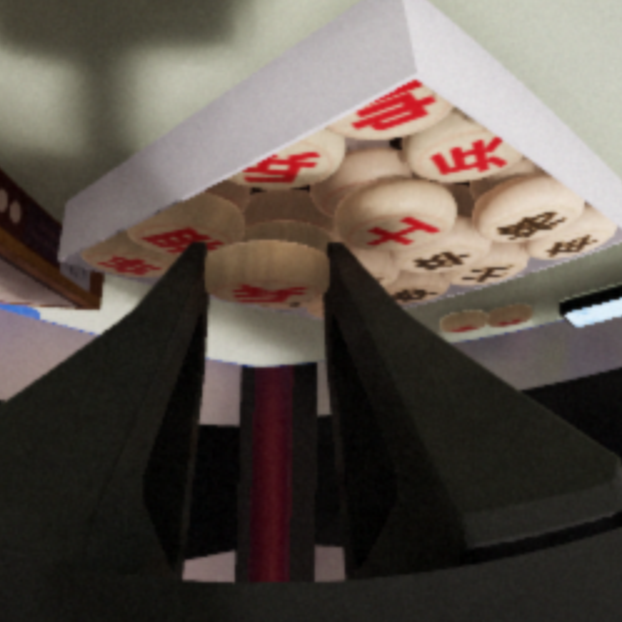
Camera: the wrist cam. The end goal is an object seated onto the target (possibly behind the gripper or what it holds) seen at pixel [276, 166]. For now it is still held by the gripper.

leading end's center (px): (266, 256)
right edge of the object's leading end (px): (328, 255)
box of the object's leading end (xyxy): [205, 237, 328, 271]
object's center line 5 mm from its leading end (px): (266, 279)
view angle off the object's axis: 74°
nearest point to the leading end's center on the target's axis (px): (276, 231)
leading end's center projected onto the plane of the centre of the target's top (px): (266, 197)
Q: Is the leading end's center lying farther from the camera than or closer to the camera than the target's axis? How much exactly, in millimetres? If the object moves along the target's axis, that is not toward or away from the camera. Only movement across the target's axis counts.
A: 15 mm farther
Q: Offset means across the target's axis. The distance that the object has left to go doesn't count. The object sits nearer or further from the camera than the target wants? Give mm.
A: Further, 15 mm.
